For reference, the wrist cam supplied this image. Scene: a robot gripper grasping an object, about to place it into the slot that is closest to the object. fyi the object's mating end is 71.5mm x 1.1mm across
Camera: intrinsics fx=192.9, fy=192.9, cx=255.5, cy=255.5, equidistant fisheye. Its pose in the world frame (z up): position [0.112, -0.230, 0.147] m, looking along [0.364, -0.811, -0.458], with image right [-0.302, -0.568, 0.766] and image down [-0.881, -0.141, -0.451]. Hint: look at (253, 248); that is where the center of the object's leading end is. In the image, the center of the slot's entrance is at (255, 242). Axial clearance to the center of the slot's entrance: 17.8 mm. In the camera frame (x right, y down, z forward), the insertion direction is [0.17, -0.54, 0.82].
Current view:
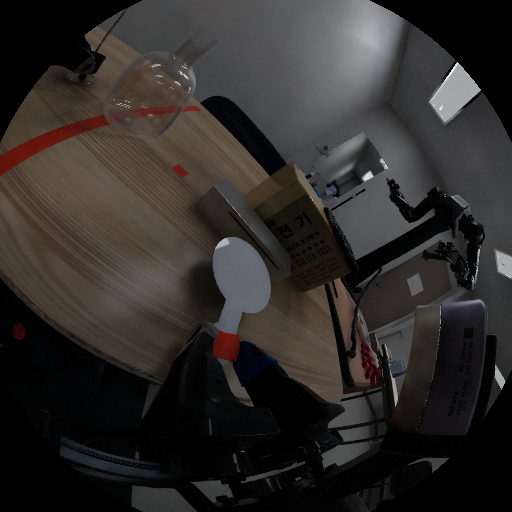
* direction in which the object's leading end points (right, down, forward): [0.20, -0.66, 0.73]
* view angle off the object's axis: 41°
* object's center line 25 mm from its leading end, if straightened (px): (248, 262)
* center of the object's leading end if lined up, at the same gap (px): (252, 250)

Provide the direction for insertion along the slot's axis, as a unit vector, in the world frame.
[0.73, -0.69, 0.00]

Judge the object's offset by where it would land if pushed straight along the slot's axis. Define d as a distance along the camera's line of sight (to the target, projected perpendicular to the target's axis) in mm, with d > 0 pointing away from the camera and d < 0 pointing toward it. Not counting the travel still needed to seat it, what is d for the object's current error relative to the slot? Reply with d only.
-3.4

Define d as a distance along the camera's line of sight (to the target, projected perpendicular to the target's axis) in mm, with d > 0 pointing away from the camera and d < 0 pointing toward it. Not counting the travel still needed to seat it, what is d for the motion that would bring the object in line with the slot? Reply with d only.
3.4

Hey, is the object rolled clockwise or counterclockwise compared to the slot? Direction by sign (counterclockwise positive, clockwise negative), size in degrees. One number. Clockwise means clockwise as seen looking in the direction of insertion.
0

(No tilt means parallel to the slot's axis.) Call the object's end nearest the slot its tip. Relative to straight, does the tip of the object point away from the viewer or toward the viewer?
toward

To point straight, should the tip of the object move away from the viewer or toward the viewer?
away
